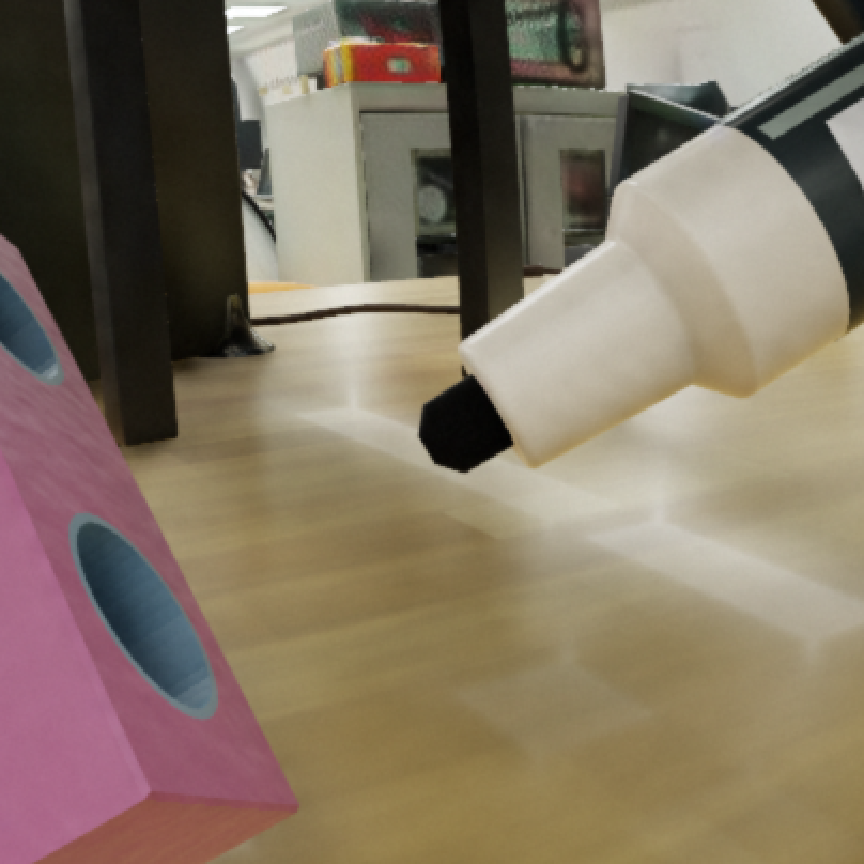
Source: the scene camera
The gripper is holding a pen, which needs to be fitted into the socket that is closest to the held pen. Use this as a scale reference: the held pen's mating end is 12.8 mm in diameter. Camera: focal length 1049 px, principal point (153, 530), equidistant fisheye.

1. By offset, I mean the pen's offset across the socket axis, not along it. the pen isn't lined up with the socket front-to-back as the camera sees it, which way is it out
forward, toward the camera

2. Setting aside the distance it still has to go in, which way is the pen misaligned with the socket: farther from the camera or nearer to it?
Nearer

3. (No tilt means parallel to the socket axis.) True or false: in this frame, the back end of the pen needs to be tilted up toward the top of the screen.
True

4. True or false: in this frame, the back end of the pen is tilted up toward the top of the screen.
False

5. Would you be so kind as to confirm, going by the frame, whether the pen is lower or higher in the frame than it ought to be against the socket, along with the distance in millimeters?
Lower, 1.6 mm

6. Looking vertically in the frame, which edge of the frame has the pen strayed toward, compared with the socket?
The bottom edge

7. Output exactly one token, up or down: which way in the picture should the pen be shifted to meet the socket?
up
